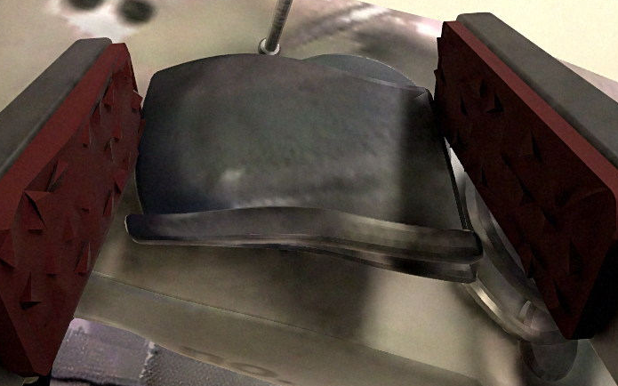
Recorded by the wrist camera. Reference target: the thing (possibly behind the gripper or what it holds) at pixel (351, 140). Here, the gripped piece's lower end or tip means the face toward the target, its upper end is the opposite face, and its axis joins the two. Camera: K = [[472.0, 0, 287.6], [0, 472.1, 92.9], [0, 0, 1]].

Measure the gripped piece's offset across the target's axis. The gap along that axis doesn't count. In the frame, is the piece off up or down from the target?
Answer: down
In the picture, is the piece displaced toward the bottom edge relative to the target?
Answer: Yes
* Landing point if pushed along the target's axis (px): [282, 175]
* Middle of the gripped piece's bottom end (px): [297, 151]
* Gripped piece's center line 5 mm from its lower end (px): [297, 138]
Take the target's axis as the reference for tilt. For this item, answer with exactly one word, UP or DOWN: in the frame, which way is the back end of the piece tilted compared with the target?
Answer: UP
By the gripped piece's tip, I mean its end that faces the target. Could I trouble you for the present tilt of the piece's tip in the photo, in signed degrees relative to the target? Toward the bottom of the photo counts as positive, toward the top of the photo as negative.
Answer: +4.7°
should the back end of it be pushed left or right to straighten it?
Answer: right
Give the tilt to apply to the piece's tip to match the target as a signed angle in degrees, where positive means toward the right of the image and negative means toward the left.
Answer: -11.6°
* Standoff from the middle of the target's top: 14 mm
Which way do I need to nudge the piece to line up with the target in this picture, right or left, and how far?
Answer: Right, 13 mm
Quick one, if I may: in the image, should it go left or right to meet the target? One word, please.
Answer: right
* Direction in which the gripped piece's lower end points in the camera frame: [0.03, 0.49, 0.87]
